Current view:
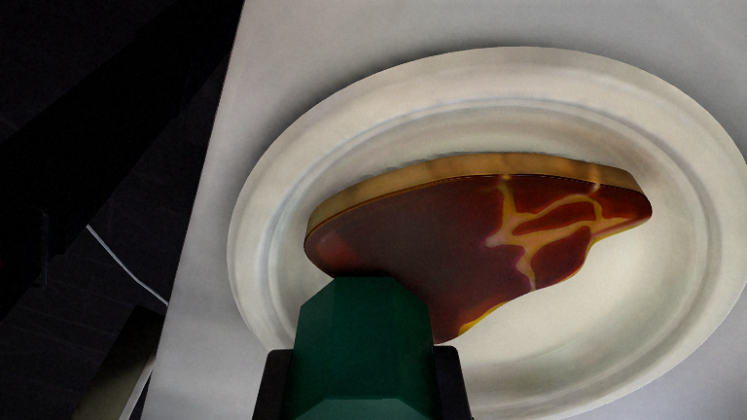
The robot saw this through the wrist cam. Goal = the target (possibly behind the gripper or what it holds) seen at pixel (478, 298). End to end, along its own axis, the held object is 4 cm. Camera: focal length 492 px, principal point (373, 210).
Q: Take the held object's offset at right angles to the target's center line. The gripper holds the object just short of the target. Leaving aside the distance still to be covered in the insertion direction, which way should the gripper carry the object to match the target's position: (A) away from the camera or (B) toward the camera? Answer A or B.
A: B
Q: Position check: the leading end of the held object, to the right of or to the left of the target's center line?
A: left
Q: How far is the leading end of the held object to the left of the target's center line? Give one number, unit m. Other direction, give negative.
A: 0.034
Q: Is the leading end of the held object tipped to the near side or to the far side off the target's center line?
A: far side
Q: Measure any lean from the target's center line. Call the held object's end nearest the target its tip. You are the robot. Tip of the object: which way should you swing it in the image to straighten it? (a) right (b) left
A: a
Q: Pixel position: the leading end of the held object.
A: (364, 324)
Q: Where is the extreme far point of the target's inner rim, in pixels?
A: (470, 415)
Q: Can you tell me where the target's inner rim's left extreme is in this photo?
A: (265, 303)
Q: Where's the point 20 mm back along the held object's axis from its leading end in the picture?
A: (364, 378)
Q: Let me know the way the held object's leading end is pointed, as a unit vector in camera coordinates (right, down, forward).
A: [-0.01, -0.53, 0.85]
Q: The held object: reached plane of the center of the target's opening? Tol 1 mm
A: no
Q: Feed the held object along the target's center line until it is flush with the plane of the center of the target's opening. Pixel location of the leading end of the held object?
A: (365, 307)
